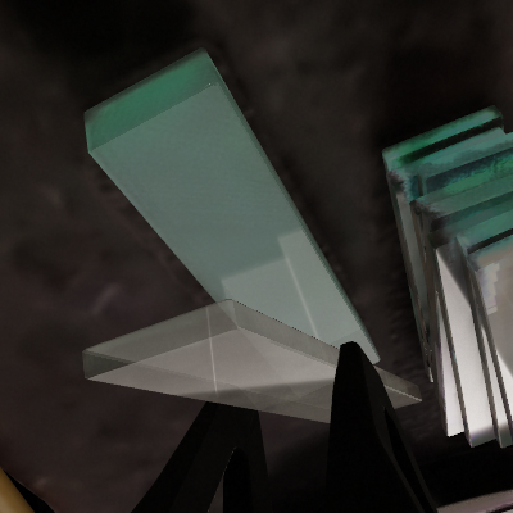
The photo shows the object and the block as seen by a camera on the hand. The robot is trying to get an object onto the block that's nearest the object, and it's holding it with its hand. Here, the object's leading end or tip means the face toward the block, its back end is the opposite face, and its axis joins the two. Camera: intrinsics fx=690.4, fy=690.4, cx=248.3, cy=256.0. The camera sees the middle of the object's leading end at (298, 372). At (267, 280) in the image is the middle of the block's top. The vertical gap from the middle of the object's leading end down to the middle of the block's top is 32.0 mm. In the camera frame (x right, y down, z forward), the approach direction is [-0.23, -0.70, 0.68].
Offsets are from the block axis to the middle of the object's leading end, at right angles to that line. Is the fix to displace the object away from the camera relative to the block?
Yes
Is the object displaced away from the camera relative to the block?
No
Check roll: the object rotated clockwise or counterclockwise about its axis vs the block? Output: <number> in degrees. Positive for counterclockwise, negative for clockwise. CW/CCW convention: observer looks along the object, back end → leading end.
7
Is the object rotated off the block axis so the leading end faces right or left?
right
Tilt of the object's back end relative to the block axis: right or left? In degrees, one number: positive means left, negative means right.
7
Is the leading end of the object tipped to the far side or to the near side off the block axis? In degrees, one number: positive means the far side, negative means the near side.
-20
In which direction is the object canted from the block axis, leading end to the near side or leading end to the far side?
near side
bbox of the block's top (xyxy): [84, 78, 382, 399]
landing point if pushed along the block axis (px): (263, 272)
